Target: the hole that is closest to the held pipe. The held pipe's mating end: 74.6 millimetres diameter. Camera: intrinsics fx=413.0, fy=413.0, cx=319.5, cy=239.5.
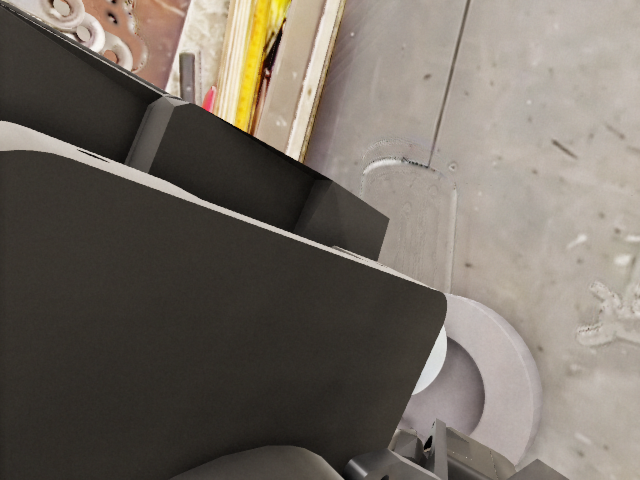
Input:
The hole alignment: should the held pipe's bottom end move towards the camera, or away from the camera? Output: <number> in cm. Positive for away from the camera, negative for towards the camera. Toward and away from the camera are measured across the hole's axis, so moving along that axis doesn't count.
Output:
-1.4
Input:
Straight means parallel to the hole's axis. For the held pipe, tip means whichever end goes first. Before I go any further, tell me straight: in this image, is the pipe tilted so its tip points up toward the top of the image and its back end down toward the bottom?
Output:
No
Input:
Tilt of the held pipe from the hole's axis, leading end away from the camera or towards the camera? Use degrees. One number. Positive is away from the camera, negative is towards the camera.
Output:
2.4
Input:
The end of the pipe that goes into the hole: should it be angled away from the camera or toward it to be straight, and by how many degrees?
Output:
Toward the camera, 2.4°
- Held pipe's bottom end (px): [394, 341]
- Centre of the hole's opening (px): [427, 387]
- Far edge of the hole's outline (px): [379, 391]
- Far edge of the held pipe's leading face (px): [350, 348]
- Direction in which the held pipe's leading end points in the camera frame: [0.58, 0.23, 0.78]
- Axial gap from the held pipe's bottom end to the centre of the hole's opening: 0.9 cm
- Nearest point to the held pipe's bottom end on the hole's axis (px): [422, 388]
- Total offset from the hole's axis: 3.5 cm
